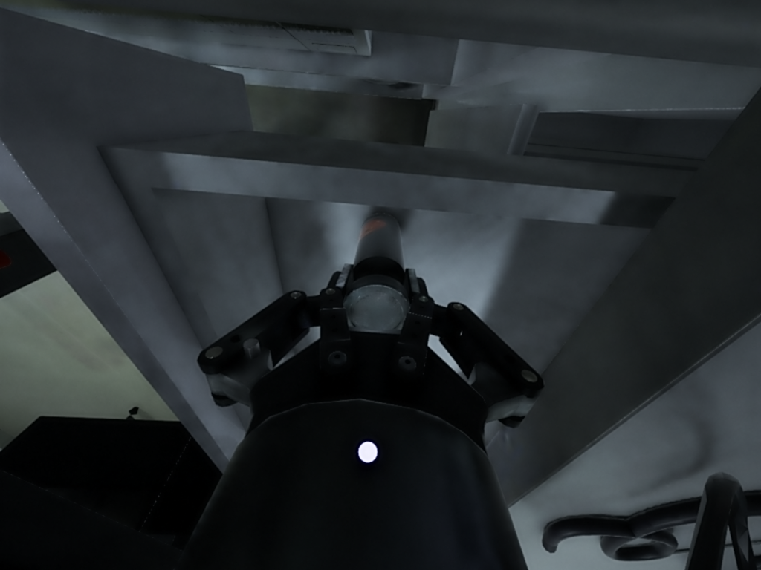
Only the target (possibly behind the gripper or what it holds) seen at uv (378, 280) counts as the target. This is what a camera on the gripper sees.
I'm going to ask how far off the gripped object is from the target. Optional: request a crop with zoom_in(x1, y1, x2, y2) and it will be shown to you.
zoom_in(320, 210, 460, 350)
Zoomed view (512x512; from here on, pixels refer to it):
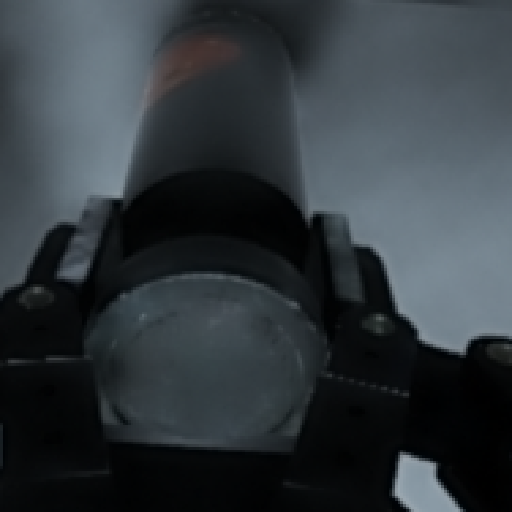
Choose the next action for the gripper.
Tilt the gripped object's rear end 4° away from the camera, pivoting on its leading end. Move the gripped object 1 mm right and 2 mm away from the camera. Then push it straight on.
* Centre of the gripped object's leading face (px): (206, 336)
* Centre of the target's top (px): (212, 256)
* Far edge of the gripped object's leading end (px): (202, 425)
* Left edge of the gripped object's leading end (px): (88, 331)
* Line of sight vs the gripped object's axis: 36°
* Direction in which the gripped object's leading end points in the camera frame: [0.01, -0.52, 0.85]
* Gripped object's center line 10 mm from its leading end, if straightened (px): (204, 374)
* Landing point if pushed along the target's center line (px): (209, 247)
